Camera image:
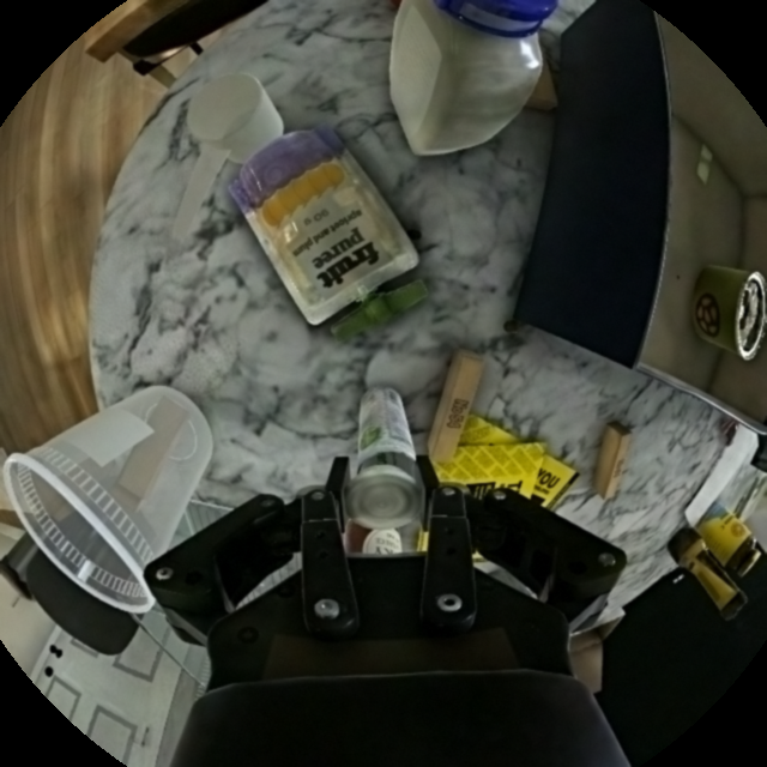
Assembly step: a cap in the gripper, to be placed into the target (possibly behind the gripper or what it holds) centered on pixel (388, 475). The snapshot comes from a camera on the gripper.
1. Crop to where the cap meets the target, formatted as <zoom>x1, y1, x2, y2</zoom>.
<zoom>320, 400, 460, 540</zoom>
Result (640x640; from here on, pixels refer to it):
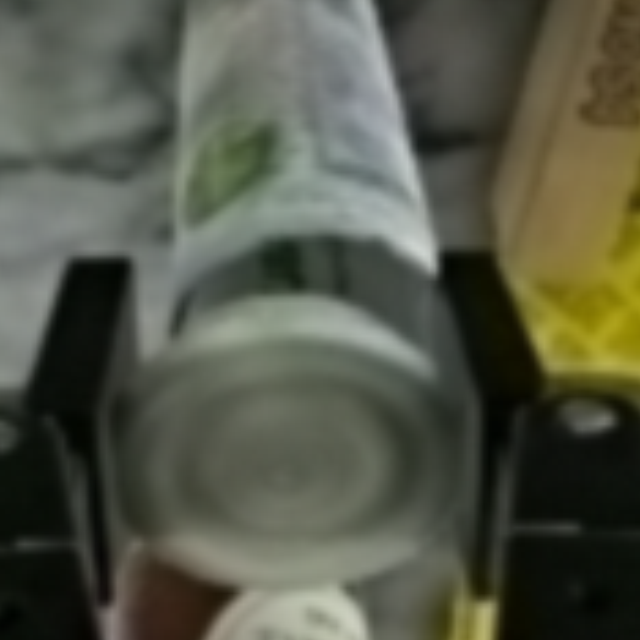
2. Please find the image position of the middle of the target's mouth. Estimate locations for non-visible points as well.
[313, 344]
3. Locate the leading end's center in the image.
[284, 401]
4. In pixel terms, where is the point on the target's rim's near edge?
[304, 233]
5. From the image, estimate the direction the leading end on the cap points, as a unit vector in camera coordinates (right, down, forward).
[-0.03, -0.38, 0.93]
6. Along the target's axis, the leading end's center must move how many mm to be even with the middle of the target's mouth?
8.5 mm
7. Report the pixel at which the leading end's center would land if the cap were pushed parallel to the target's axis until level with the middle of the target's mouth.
[280, 350]
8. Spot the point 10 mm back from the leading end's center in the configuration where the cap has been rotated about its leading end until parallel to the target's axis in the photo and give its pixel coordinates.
[289, 467]
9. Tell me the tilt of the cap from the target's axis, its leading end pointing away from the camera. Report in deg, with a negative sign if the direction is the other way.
-1
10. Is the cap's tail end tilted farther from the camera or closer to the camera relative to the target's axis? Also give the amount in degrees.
1° farther
